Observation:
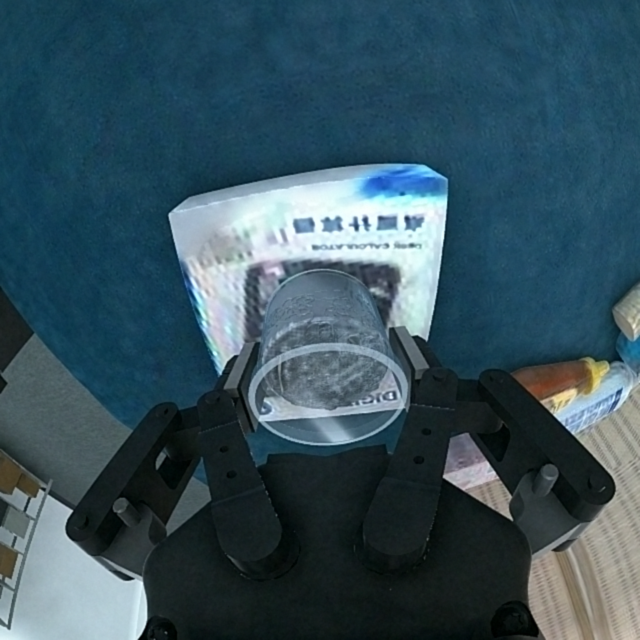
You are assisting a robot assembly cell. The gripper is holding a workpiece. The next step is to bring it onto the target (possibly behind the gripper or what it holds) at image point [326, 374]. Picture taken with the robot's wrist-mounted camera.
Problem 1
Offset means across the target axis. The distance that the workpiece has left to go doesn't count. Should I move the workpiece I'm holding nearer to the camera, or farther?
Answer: I should move it farther.
